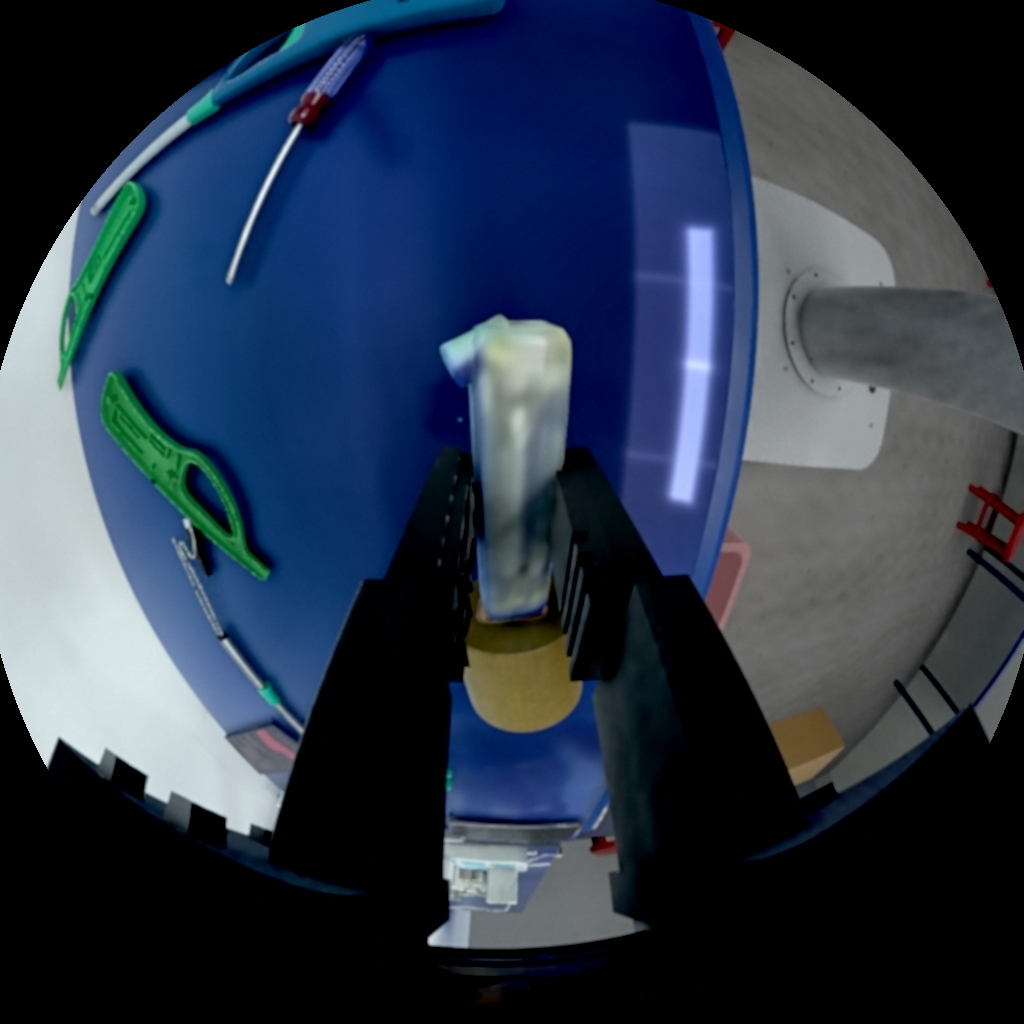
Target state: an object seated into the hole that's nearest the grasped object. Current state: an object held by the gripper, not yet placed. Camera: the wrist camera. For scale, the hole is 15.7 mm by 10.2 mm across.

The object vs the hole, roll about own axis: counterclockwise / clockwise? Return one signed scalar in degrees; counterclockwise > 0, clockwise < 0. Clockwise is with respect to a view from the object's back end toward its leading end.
11.6
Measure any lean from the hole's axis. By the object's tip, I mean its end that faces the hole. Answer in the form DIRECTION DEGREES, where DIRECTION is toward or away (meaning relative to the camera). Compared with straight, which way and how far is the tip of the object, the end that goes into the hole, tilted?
away 12.6
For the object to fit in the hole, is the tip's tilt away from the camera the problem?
Yes
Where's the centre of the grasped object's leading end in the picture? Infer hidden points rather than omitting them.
(513, 607)
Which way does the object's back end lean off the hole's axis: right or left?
Right
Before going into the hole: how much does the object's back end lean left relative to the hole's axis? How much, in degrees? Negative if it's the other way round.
-5.9
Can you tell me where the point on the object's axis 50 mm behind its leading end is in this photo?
(516, 396)
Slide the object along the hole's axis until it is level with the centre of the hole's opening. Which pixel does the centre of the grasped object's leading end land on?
(514, 612)
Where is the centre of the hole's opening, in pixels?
(513, 605)
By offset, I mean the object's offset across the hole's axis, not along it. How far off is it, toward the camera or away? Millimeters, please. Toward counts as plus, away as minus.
+2.5 mm
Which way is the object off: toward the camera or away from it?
Toward the camera, 2.5 mm.
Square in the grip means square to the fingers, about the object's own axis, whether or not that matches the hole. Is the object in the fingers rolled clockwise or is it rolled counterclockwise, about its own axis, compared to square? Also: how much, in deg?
Counterclockwise, 10.3 degrees
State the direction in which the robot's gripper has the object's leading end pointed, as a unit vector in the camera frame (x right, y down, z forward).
[-0.01, 0.80, 0.59]
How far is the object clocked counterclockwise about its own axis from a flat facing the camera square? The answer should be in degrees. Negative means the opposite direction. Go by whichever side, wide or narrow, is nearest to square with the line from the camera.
12.8
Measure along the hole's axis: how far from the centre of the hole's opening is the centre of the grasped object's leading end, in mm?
1.4 mm
